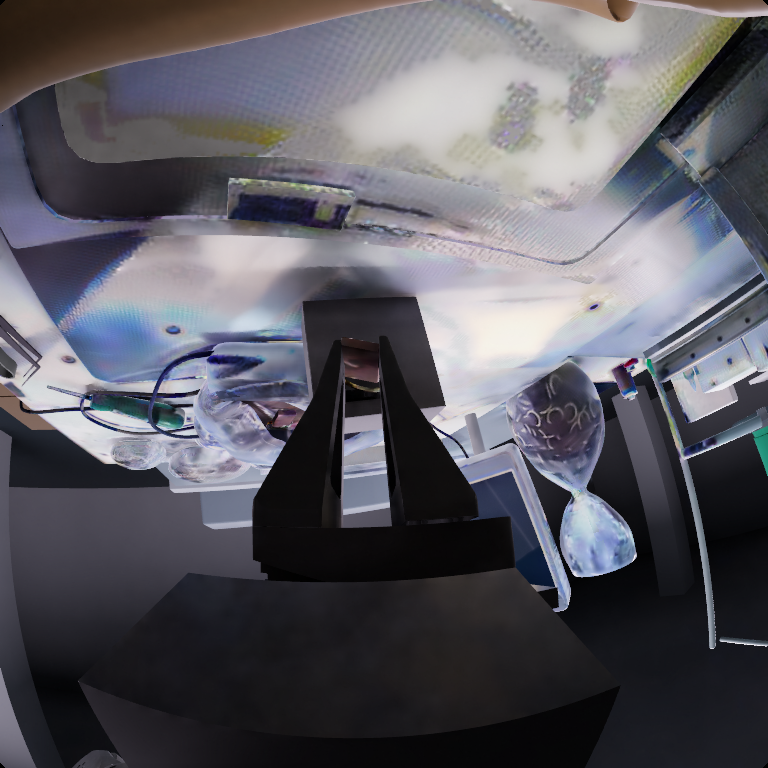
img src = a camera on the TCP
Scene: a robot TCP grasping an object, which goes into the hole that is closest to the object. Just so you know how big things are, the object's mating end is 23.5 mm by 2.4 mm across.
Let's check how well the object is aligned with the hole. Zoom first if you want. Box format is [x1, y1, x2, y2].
[290, 320, 430, 460]
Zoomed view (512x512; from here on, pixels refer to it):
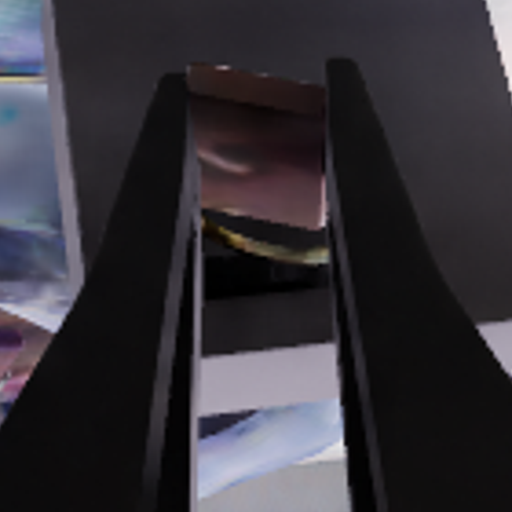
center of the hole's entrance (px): [238, 275]
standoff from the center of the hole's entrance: 0.7 mm
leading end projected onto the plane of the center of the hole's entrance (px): [269, 257]
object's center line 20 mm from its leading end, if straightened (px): [295, 194]
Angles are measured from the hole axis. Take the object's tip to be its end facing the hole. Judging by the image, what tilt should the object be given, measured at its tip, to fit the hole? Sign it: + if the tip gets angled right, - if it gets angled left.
-10°
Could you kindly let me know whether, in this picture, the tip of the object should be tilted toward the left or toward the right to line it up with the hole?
The tip should be tilted toward the left.
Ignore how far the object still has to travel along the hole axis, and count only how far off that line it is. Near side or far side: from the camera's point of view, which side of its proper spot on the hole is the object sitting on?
Far side
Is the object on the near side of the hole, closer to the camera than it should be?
No
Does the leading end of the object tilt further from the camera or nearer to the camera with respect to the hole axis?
further
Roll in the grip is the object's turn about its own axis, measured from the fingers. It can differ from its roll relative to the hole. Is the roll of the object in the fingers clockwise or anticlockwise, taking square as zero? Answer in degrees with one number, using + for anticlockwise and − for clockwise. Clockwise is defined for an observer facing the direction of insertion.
-14
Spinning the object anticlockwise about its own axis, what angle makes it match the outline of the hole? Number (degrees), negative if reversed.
23
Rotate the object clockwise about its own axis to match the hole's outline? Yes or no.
no
